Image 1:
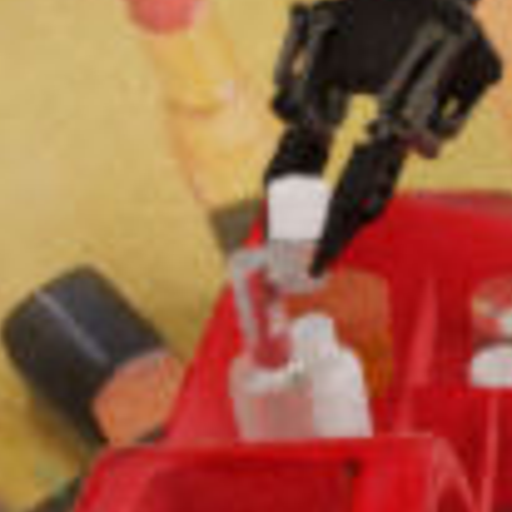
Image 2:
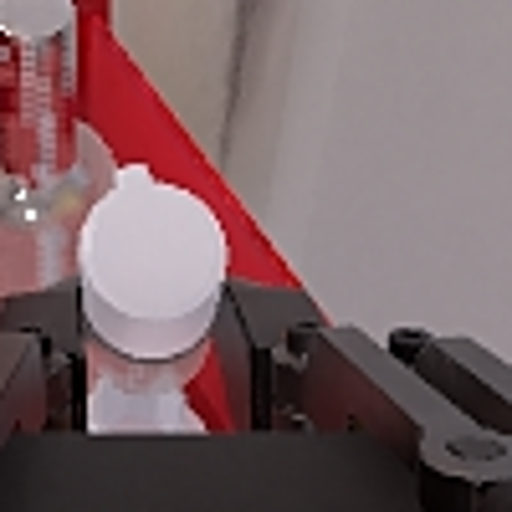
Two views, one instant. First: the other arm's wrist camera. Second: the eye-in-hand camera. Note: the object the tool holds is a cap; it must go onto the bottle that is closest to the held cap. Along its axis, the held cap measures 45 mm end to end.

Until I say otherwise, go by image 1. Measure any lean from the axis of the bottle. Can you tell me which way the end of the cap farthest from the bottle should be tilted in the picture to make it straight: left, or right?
Left
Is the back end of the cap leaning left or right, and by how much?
Right, 11°
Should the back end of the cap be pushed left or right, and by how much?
Left, 11°
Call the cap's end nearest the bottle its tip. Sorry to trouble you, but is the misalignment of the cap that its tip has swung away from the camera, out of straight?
No
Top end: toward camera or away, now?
away
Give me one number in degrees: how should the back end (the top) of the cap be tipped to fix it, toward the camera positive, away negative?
+11°
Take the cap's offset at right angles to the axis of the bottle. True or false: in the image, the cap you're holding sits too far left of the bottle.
True
